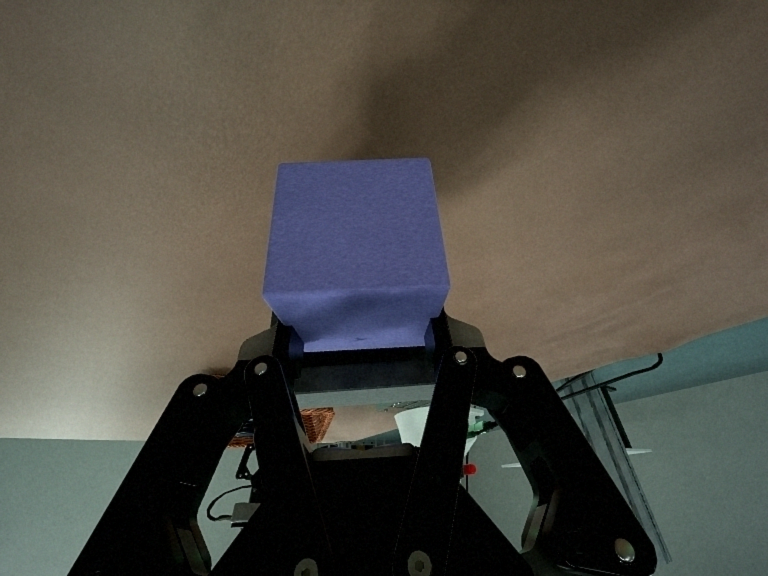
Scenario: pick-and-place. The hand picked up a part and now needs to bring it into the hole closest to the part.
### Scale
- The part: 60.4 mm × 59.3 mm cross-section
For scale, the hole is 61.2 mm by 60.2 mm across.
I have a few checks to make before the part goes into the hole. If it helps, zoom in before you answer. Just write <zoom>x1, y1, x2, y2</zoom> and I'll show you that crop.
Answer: <zoom>200, 130, 460, 390</zoom>
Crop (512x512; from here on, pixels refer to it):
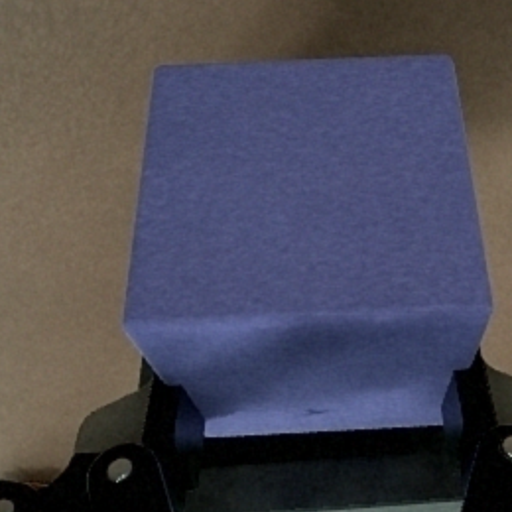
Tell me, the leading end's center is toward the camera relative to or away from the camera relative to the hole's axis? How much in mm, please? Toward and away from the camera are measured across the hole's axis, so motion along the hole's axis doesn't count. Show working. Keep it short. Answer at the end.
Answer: Leading end at (323, 323), hole at (296, 355)
Gap along the axis ≈ 9.7 mm
Pushed straight in, it lands at (326, 341)
Its miss has a component of 7.6 px away from the camera
Scale that way ≈ 3.16 px/mm
Offset = 7.6 / 3.16 = 2.4 mm
=> Away, 2.4 mm
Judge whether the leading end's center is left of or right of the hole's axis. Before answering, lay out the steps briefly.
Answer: Leading end at (323, 323), hole at (296, 355)
Gap along the axis ≈ 9.7 mm
Pushed straight in, it lands at (326, 341)
Its miss has a component of 31.5 px right
Scale that way ≈ 3.64 px/mm
Offset = 31.5 / 3.64 = 8.7 mm
=> Right
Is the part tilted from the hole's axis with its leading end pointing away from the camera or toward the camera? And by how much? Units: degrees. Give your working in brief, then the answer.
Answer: Leading end at (323, 323)
50 mm back along its center line: (310, 213)
If it were straight, that would be at (305, 194)
The difference has a component of 18.6 px toward the camera
At about 3.82 px/mm, that's 18.6 / 3.82 = 4.9 mm
Its rear end leans asin(4.9 / 50) = 6° that way, so its leading end points away from the camera
=> Away, 6°
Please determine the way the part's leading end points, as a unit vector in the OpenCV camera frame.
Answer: [0.00, 0.45, 0.89]
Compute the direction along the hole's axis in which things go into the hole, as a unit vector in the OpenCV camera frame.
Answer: [0.02, 0.53, 0.85]
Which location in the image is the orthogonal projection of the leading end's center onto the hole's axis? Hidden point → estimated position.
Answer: (292, 337)
